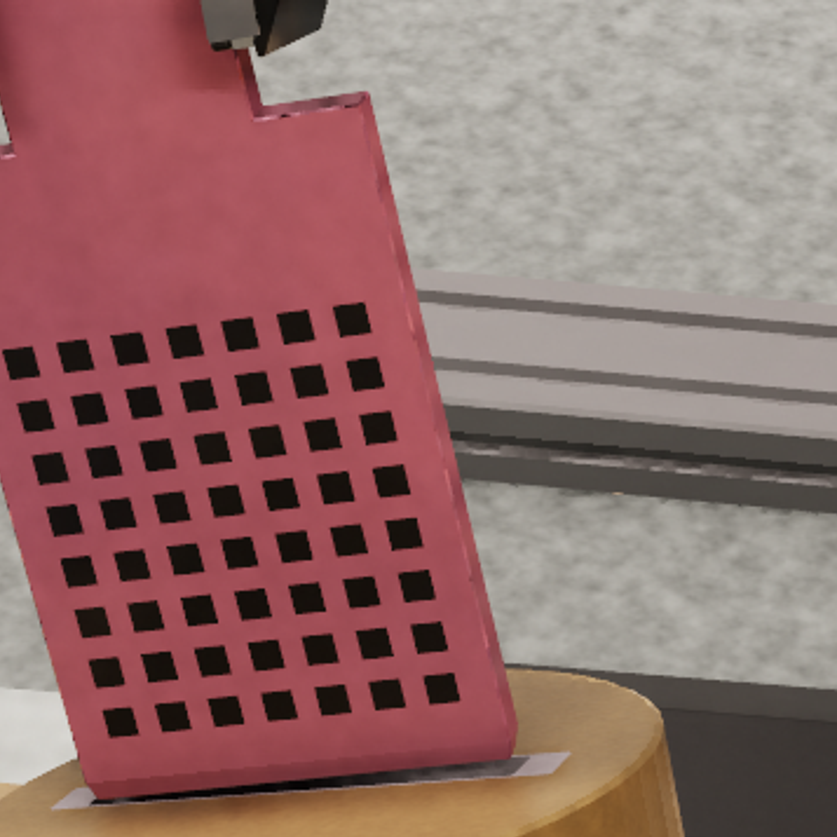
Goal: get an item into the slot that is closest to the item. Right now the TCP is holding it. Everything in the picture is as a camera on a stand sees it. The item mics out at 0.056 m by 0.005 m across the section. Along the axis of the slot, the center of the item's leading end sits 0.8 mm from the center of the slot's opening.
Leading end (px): (304, 774)
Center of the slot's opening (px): (306, 781)
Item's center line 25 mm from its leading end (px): (258, 595)
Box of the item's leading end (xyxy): [96, 745, 517, 802]
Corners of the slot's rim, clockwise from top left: (87, 805), (110, 786), (531, 755), (512, 775)
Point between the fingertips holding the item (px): (116, 48)
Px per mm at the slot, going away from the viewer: 2.2
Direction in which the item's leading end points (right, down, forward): [0.22, 0.90, 0.38]
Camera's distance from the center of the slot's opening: 53.2 cm
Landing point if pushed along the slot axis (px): (305, 780)
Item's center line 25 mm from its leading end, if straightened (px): (265, 583)
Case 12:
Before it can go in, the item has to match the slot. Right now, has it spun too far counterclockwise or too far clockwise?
counterclockwise
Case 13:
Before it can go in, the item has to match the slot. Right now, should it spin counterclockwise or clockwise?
clockwise
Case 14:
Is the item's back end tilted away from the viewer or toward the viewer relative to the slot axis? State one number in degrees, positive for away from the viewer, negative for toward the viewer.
-9
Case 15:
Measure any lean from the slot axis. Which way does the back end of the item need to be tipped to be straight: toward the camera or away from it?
The back end needs to be tipped away from the camera.
